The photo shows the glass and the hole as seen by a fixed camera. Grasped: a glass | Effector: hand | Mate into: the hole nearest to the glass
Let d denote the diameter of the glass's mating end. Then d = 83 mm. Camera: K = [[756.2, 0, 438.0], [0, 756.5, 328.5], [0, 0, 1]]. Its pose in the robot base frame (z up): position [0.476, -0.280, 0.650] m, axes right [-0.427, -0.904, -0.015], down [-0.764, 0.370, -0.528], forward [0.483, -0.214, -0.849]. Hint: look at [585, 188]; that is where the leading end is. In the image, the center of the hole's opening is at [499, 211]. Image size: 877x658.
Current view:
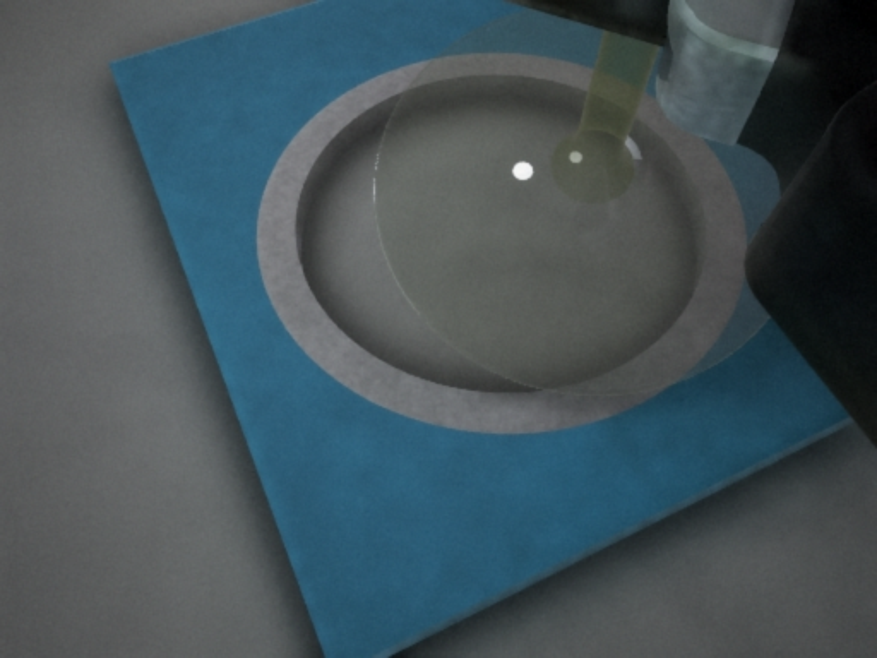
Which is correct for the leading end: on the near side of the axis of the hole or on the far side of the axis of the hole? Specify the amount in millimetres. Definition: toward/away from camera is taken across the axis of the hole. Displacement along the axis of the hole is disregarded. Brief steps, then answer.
Leading end at [585, 188], hole at [499, 211]
Gap along the axis ≈ 11.9 mm
Pushed straight in, it lands at [577, 227]
Its miss has a component of 6.1 px to the near side
Scale that way ≈ 3.67 px/mm
Offset = 6.1 / 3.67 = 1.7 mm
Answer: 1.7 mm to the near side
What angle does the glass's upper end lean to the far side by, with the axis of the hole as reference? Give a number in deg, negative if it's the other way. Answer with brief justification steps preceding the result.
Leading end at [585, 188]
30 mm back along its center line: [613, 97]
If it were straight, that would be at [614, 60]
The difference has a component of 32.1 px to the near side
At about 4.21 px/mm, that's 32.1 / 4.21 = 7.6 mm
Its upper end leans asin(7.6 / 30) = 15° that way, so its leading end points to the far side
Answer: -15
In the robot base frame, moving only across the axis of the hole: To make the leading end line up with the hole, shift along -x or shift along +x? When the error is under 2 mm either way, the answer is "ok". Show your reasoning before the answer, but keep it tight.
Move right ≈ -16.7 mm, along [-0.58, -0.81, 0.00]
Move to the far side ≈ 1.7 mm, along [0.81, -0.58, 0.00]
x: -16.7 × -0.58 + 1.7 × 0.81 = 11.1 mm
Answer: +x
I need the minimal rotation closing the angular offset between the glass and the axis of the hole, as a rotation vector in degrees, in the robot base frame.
[8, 12, 0]
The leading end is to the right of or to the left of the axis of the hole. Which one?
Right
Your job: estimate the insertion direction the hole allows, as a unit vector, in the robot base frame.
[0.00, 0.00, -1.00]
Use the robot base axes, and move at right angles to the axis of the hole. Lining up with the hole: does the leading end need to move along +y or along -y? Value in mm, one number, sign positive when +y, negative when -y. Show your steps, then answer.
Move right ≈ -16.7 mm, along [-0.58, -0.81, 0.00]
Move to the far side ≈ 1.7 mm, along [0.81, -0.58, 0.00]
y: -16.7 × -0.81 + 1.7 × -0.58 = 12.5 mm
Answer: 12.5
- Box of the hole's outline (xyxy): [296, 74, 704, 392]
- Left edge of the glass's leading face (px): [377, 160]
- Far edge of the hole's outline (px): [523, 76]
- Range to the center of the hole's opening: 16.2 cm
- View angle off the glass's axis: 29°
